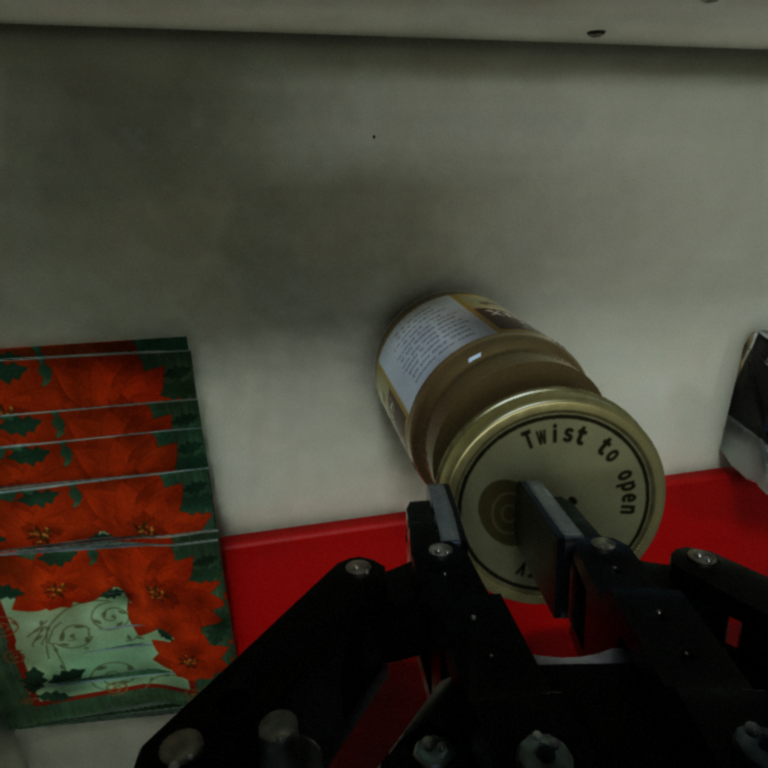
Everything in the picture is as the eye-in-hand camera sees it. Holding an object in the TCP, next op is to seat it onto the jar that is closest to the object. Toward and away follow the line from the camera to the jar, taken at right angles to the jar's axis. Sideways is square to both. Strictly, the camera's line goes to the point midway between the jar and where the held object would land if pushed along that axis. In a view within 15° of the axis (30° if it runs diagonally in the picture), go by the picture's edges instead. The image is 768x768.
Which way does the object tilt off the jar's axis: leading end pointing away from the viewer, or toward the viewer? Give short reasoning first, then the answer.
If it were straight, the object would be seen about 46° from end-on
It's seen about 32° from end-on
Its back end leans 46 - 32 = 14° toward the viewer, so its leading end points away from the viewer
Final answer: Away

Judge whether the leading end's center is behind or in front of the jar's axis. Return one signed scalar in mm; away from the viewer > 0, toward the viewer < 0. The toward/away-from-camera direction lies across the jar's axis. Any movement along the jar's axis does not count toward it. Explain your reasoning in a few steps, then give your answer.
Leading end at (544, 494), jar at (522, 449)
Gap along the axis ≈ 18.0 mm
Pushed straight on, it lands at (520, 464)
Its miss has a component of 10.7 px away from the viewer
Scale that way ≈ 2.2 px/mm
Offset = 10.7 / 2.2 = 4.9 mm
Final answer: +4.9

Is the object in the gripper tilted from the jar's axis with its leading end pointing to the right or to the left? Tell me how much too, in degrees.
Right, 2°
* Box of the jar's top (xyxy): [431, 362, 609, 525]
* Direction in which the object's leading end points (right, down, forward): [-0.04, -0.25, 0.97]
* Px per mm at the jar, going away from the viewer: 2.2
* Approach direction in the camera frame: [-0.22, -0.40, 0.89]
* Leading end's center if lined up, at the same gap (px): (547, 477)
